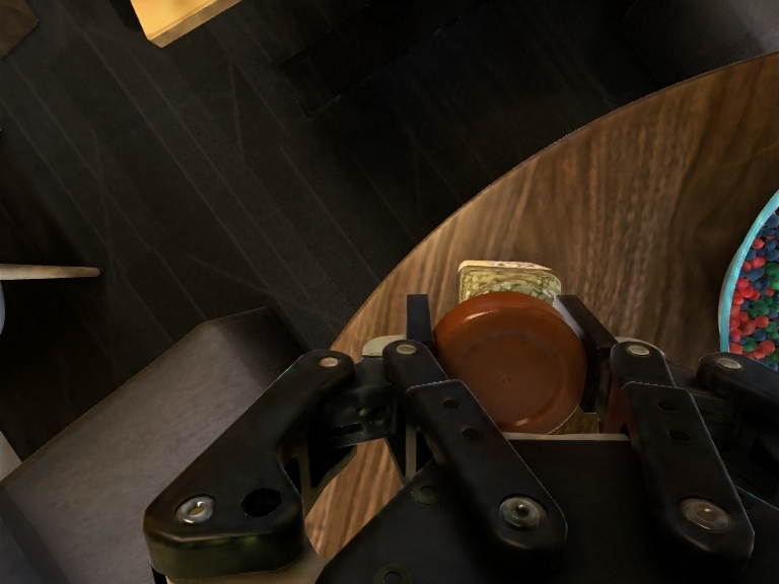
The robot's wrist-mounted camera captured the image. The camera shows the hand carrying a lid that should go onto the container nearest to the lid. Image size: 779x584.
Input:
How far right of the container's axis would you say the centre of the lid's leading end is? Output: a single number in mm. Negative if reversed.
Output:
-6.8

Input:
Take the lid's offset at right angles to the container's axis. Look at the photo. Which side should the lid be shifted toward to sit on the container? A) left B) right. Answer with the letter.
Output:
B

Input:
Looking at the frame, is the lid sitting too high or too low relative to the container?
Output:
Too low

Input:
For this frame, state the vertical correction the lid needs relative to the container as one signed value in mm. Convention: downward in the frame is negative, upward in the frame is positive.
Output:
+4.1 mm

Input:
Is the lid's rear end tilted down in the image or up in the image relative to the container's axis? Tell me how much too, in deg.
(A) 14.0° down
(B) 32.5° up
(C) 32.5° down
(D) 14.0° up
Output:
A
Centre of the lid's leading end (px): (499, 361)
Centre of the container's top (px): (513, 331)
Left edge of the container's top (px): (460, 330)
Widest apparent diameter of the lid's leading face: 153 px
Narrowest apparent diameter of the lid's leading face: 133 px
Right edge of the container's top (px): (568, 332)
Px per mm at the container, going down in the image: 2.8
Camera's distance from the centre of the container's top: 18.0 cm

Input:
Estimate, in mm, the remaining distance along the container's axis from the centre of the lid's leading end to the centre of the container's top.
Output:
Can't tell exactly when looking along the axis: roughly 13 to 32 mm. A look from the side would settle it.
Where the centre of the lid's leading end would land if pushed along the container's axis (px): (493, 342)
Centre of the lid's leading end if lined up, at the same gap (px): (523, 348)
